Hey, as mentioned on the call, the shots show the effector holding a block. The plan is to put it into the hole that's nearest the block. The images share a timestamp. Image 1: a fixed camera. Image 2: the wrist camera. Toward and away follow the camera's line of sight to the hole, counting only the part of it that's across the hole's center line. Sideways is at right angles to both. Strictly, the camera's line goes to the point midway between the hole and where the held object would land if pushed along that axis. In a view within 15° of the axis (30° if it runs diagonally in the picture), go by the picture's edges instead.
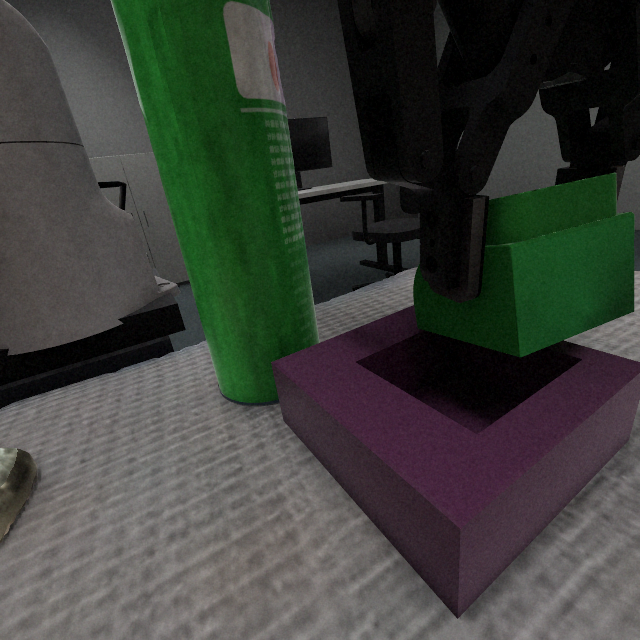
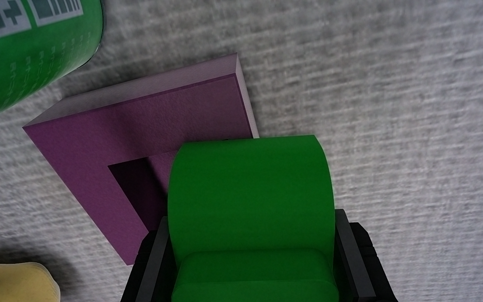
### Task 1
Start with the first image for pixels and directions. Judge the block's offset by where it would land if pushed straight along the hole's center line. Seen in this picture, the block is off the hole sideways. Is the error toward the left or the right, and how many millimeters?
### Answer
Toward the right, 19.3 mm

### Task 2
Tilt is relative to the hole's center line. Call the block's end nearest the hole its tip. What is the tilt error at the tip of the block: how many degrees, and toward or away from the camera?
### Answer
6° toward the camera

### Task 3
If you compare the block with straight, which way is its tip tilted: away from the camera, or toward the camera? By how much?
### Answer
Toward the camera, 6 degrees

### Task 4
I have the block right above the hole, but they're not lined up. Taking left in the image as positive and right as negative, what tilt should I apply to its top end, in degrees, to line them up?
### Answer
-8°

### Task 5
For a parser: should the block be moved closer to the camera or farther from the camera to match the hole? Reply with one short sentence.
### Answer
It should be moved closer to the camera.

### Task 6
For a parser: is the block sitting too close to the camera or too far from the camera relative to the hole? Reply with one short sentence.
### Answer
It is too far from the camera.

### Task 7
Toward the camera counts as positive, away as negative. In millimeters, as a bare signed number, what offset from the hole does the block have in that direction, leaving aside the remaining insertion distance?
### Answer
-29.5
